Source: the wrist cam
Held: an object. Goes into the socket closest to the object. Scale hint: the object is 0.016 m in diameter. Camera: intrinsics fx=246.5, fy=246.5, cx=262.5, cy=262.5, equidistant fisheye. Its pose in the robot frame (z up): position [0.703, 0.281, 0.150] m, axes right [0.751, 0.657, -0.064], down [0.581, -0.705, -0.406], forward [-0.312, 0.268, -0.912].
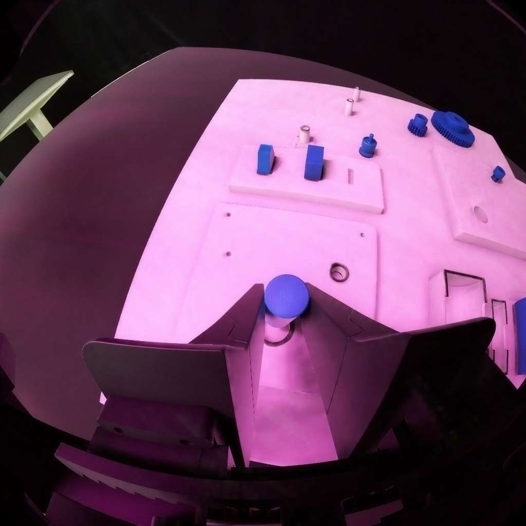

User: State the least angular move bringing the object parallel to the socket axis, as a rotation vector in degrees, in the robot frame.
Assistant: [-1, -7, 0]
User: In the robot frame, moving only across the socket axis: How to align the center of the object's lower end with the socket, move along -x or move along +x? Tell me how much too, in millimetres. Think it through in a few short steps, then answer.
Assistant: Move right ≈ -2.1 mm, along [0.75, 0.66, 0.00]
Move down in the image ≈ 7.0 mm, along [0.66, -0.75, 0.00]
x: -2.1 × 0.75 + 7.0 × 0.66 = 3.0 mm
Answer: +x, 3.0 mm
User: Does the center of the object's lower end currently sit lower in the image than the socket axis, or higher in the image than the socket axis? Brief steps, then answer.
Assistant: Lower end at (277, 313), socket at (274, 326)
Gap along the axis ≈ 1.8 mm
Pushed straight in, it lands at (277, 314)
Its miss has a component of 12.5 px up in the image
Scale that way ≈ 1.78 px/mm
Offset = 12.5 / 1.78 = 7.0 mm
Answer: Higher
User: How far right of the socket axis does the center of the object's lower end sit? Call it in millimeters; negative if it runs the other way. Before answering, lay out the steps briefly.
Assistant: Lower end at (277, 313), socket at (274, 326)
Gap along the axis ≈ 1.8 mm
Pushed straight in, it lands at (277, 314)
Its miss has a component of 3.9 px right
Scale that way ≈ 1.82 px/mm
Offset = 3.9 / 1.82 = 2.1 mm
Answer: 2.1
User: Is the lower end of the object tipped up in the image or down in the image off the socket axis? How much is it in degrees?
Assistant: Up, 5°
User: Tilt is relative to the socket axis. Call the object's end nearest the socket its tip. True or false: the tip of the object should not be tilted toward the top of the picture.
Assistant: True
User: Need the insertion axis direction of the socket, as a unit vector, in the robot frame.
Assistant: [0.00, 0.00, -1.00]
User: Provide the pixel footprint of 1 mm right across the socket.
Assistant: 1.8
